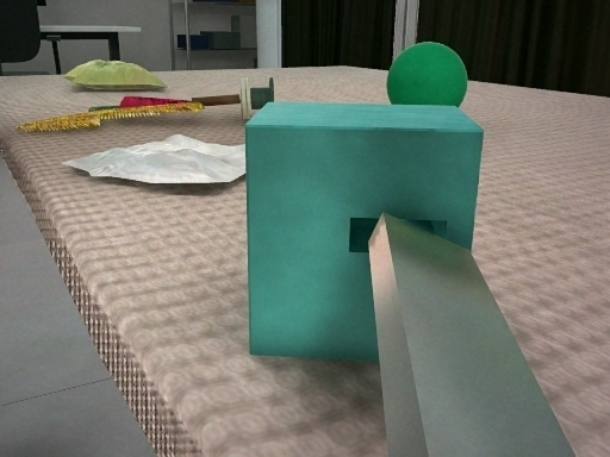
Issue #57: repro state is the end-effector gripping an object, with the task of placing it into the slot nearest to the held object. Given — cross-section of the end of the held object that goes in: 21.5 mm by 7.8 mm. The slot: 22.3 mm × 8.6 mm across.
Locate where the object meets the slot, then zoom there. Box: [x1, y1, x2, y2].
[290, 160, 530, 400]
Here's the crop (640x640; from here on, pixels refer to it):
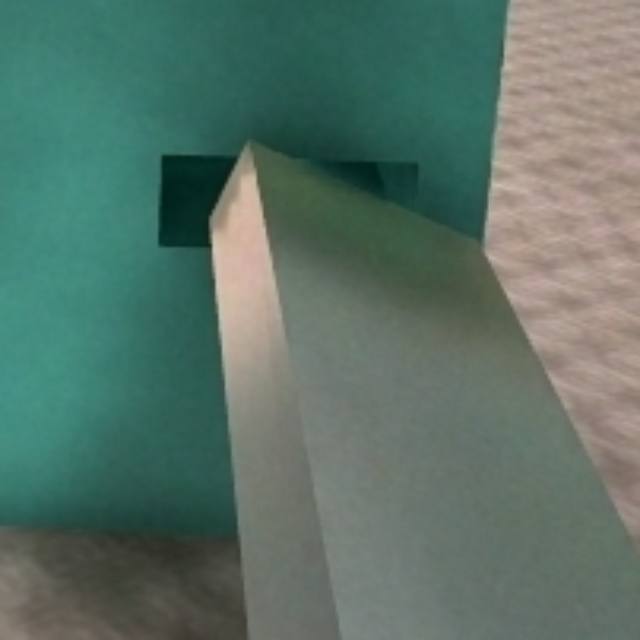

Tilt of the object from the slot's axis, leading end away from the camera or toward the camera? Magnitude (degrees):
0°

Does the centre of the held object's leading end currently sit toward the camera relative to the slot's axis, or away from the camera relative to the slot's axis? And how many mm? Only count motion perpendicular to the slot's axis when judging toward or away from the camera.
away, 1.8 mm

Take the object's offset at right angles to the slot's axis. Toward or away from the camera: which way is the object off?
Away from the camera

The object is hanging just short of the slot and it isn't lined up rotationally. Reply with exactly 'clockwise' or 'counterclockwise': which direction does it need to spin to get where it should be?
counterclockwise

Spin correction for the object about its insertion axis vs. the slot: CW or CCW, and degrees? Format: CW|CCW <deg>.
CCW 23

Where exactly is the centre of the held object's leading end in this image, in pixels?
[343, 229]

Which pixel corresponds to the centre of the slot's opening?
[287, 205]

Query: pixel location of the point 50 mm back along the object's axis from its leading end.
[439, 539]

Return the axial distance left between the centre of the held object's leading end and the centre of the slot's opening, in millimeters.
4.2 mm

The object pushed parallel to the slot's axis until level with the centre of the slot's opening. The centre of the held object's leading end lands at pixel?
[338, 212]
